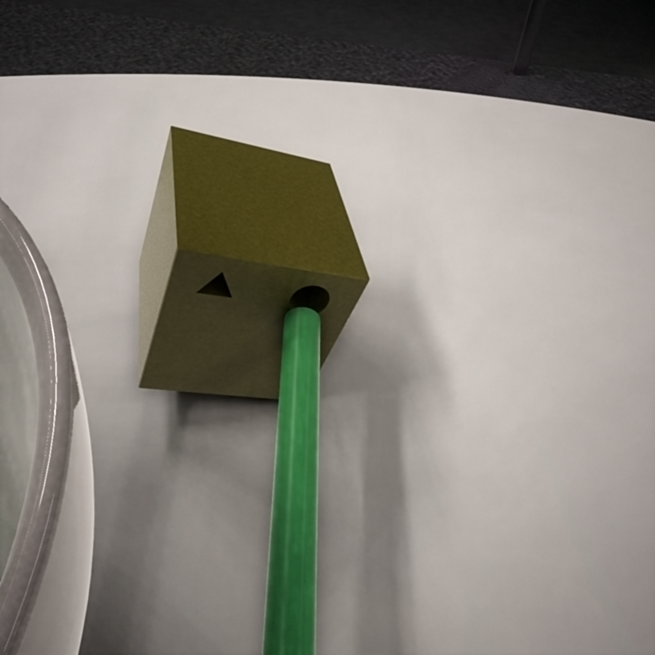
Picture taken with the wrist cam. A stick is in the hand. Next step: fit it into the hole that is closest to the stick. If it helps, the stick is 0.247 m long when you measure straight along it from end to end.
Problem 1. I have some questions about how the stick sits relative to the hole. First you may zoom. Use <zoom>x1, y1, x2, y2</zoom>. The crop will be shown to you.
<zoom>220, 250, 390, 420</zoom>
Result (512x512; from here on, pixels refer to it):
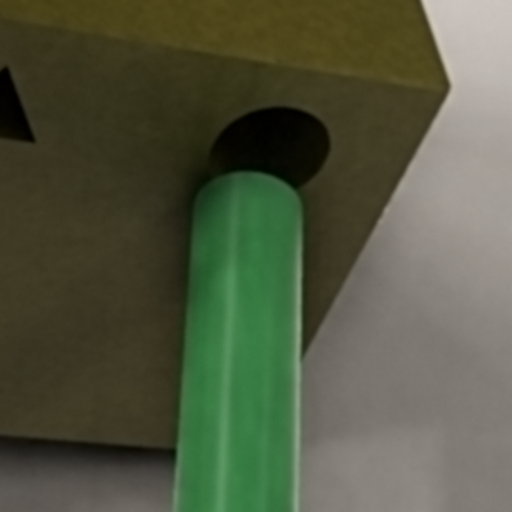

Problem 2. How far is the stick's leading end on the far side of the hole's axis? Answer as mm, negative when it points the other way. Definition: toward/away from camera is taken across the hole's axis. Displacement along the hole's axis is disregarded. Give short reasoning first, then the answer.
Leading end at (248, 209), hole at (269, 153)
Gap along the axis ≈ 1.0 mm
Pushed straight in, it lands at (245, 200)
Its miss has a component of 40.0 px further from the camera
Scale that way ≈ 9.41 px/mm
Offset = 40.0 / 9.41 = 4.3 mm
Final answer: 4.3

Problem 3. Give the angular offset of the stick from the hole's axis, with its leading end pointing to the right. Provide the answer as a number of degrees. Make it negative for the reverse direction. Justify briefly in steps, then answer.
Leading end at (248, 209)
20 mm back along its center line: (237, 426)
If it were straight, that would be at (296, 422)
The difference has a component of 58.0 px to the left
At about 14.92 px/mm, that's 58.0 / 14.92 = 3.9 mm
Its tail end leans asin(3.9 / 20) = 11° that way, so its leading end points to the right
Final answer: 11

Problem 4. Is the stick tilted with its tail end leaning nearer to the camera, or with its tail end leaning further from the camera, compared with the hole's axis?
Nearer
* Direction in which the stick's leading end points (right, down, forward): [0.01, -0.74, 0.68]
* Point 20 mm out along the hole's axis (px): (321, 364)
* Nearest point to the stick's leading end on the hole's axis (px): (272, 162)
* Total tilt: 11°
